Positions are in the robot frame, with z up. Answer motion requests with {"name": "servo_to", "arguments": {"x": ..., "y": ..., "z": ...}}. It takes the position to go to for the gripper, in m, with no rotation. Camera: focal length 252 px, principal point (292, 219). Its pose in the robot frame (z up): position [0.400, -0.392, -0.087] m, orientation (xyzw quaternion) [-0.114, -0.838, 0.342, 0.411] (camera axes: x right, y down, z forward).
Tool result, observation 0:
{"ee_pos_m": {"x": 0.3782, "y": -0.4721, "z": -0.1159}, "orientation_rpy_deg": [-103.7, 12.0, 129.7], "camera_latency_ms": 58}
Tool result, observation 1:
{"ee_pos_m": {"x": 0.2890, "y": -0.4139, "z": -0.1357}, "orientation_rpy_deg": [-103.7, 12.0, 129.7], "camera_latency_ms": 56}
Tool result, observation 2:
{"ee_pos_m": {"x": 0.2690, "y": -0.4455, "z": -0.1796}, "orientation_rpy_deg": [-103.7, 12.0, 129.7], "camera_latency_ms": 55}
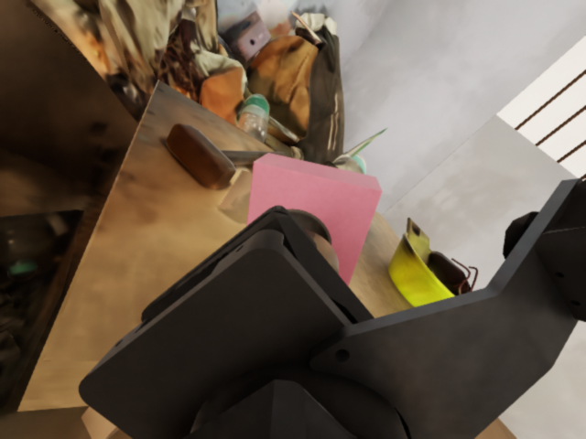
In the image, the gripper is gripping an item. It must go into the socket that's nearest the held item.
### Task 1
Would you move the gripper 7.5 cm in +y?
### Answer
{"name": "servo_to", "arguments": {"x": 0.2690, "y": -0.3705, "z": -0.1796}}
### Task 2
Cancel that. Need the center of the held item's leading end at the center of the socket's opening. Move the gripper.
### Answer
{"name": "servo_to", "arguments": {"x": 0.2396, "y": -0.4739, "z": -0.1911}}
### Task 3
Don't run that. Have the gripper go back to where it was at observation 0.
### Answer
{"name": "servo_to", "arguments": {"x": 0.3782, "y": -0.4721, "z": -0.1159}}
